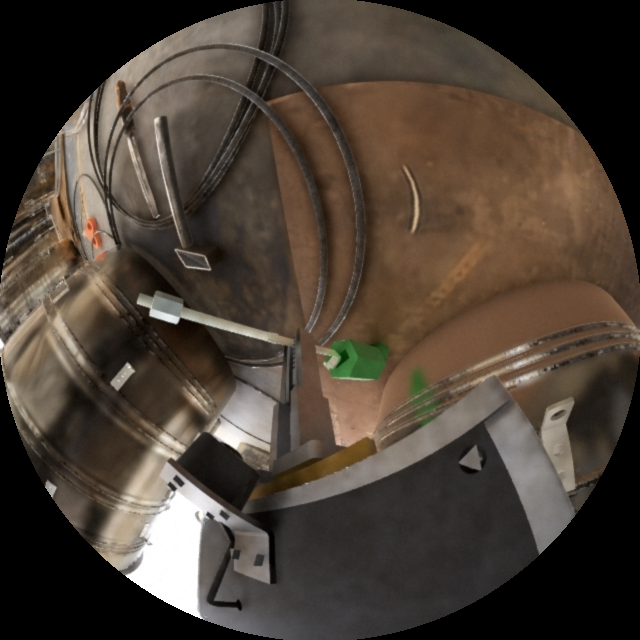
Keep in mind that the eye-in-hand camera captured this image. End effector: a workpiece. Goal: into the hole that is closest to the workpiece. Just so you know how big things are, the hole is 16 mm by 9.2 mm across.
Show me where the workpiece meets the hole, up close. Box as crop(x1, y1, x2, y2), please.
crop(280, 300, 380, 400)
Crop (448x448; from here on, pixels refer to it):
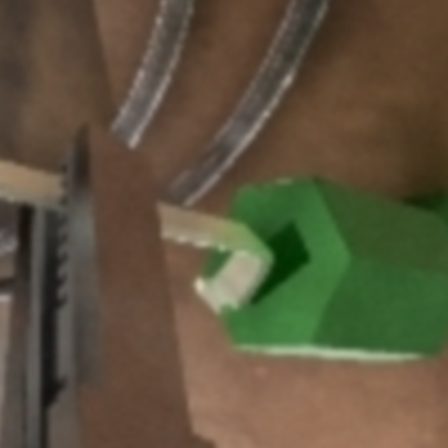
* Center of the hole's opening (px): [272, 263]
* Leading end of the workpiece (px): [248, 271]
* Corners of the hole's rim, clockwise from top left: [235, 266], [293, 218], [312, 260], [252, 307]
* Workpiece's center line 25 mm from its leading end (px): [151, 252]
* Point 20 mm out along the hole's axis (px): [198, 248]
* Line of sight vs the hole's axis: 40 deg
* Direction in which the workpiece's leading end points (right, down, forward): [0.70, 0.26, 0.66]
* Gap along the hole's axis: 2 mm
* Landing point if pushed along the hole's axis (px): [256, 273]
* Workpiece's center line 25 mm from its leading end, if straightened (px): [151, 253]

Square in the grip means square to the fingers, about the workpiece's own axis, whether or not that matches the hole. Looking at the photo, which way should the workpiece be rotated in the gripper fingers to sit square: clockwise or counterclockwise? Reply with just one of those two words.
clockwise

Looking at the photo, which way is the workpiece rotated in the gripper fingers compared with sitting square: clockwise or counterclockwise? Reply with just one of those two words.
counterclockwise

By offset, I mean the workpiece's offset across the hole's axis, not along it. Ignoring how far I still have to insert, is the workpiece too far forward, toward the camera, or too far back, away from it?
It's too far back.

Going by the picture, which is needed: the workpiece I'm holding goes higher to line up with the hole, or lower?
higher

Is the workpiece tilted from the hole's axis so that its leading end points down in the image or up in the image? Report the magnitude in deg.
1 deg down

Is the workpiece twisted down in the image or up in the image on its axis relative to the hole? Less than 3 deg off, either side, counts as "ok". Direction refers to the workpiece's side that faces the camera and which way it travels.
Up

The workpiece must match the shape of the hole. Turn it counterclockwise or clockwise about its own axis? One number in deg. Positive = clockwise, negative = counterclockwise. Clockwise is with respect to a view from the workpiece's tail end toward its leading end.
20
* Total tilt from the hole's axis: 1 deg
